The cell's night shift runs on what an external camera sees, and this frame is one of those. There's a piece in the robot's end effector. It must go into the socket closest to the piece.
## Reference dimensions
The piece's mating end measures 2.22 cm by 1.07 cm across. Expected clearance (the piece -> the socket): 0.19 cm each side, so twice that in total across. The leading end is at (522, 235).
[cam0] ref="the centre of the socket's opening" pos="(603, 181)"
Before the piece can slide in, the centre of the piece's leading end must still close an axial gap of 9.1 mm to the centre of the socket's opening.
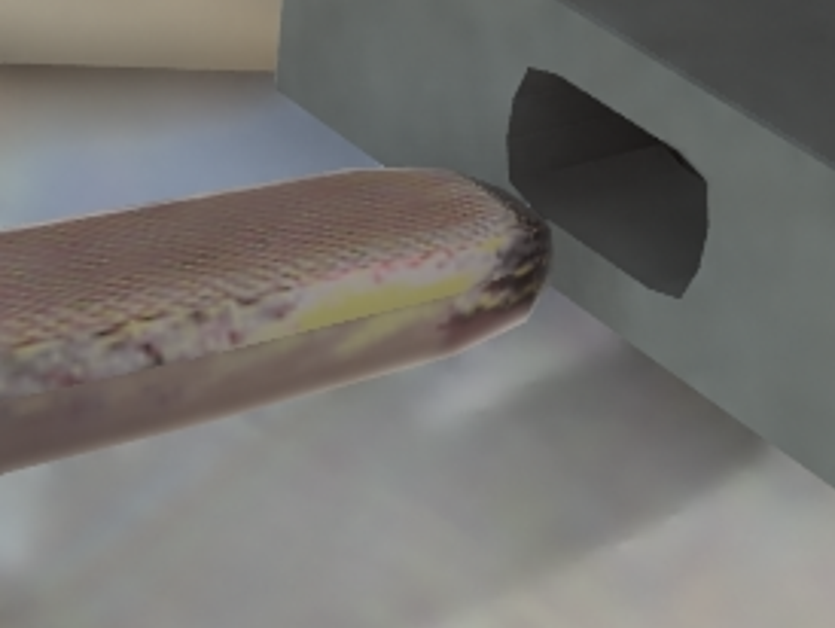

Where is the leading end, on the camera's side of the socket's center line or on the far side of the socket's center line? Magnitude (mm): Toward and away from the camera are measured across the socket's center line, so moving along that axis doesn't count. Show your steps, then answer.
Leading end at (522, 235), socket at (603, 181)
Gap along the axis ≈ 9.1 mm
Pushed straight in, it lands at (599, 213)
Its miss has a component of 13.1 px away from the camera
Scale that way ≈ 7.24 px/mm
Offset = 13.1 / 7.24 = 1.8 mm
Answer: 1.8 mm to the far side
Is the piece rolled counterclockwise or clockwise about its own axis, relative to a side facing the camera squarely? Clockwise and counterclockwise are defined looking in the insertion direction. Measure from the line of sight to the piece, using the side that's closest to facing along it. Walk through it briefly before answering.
Across its leading end, its midline runs from (521, 274) to (522, 195)
Square to the camera, that would run from (531, 277) to (512, 192)
So it's rolled about 27° clockwise
Answer: Clockwise
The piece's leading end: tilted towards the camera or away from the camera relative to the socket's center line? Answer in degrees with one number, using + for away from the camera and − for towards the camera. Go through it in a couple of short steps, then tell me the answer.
If it were straight, the piece would be seen about 52° from end-on
It's seen about 64° from end-on
Its back end leans 64 - 52 = 12° away from the camera, so its leading end points towards the camera
Answer: -12
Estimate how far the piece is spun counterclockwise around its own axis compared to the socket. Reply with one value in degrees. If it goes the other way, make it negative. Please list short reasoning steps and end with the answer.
Across its leading end, its midline runs from (521, 274) to (522, 195)
Matched to the socket, that would run from (518, 271) to (525, 198)
So it's rolled about 9° counterclockwise
Answer: 9
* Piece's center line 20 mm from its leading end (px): (295, 280)
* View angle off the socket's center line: 49°
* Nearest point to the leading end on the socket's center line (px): (525, 202)
